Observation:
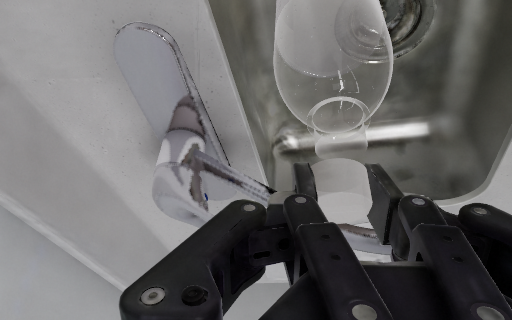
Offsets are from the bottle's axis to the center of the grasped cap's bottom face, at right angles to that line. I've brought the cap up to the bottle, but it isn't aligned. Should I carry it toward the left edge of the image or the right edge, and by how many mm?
The right edge, 4.2 mm

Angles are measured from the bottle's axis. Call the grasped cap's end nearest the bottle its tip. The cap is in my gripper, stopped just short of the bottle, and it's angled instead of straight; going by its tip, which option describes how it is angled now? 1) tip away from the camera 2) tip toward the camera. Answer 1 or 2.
2

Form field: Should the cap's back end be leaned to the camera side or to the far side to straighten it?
The back end should be leaned 4° to the camera side.

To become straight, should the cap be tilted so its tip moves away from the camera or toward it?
It should be tilted so its tip moves away from the camera.
